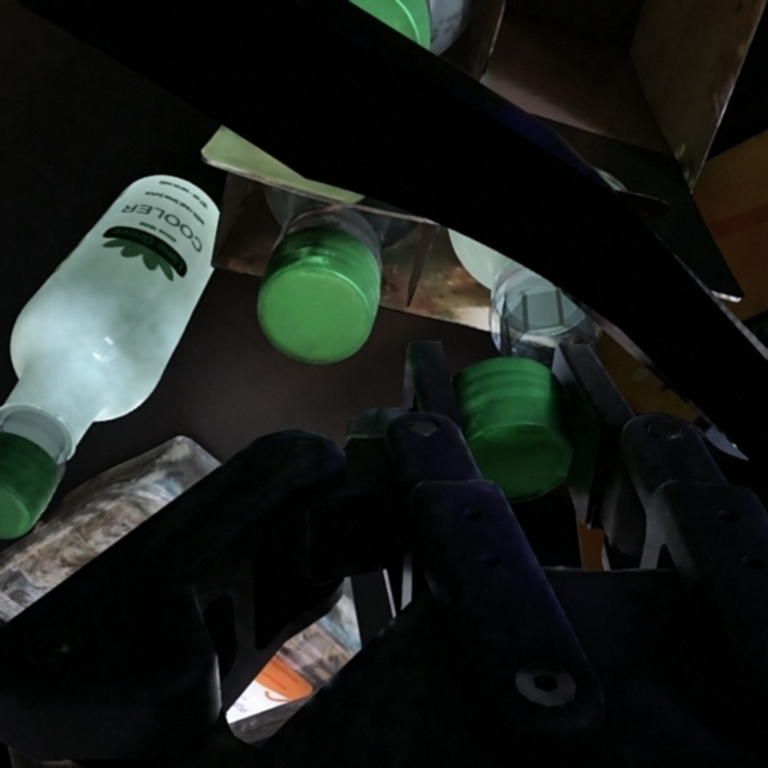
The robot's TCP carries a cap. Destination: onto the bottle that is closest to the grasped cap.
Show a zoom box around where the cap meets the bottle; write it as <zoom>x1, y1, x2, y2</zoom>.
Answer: <zoom>360, 230, 670, 540</zoom>
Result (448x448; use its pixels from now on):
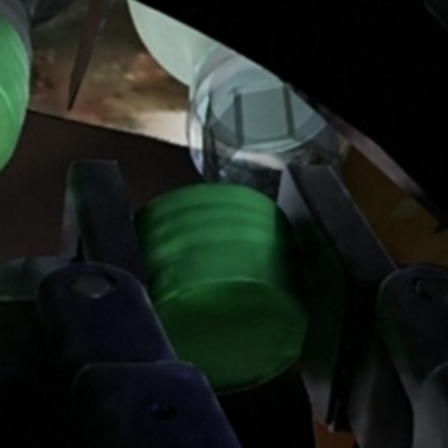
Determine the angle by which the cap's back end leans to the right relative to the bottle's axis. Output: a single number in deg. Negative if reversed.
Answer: 6
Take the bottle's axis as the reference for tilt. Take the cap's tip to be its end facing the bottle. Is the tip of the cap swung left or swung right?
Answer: It's swung left.
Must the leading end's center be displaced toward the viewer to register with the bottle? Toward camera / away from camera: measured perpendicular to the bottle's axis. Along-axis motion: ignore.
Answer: Yes
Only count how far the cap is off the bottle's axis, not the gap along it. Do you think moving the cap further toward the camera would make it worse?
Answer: No
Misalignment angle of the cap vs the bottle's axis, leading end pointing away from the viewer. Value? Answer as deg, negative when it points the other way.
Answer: -10
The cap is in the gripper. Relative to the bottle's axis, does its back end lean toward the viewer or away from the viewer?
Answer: Away
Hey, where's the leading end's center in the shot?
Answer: (202,244)
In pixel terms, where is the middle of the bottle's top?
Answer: (275,190)
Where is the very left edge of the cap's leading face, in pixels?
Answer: (111,256)
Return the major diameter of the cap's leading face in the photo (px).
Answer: 180
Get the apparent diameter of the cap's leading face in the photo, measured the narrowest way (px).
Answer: 122
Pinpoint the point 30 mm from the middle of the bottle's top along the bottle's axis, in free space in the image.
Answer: (290,329)
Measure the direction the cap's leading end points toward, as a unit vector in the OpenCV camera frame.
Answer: [-0.03, -0.72, 0.70]
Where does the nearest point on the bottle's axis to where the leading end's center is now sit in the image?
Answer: (279,233)
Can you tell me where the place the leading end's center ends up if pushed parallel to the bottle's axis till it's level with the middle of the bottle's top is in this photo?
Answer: (201,202)
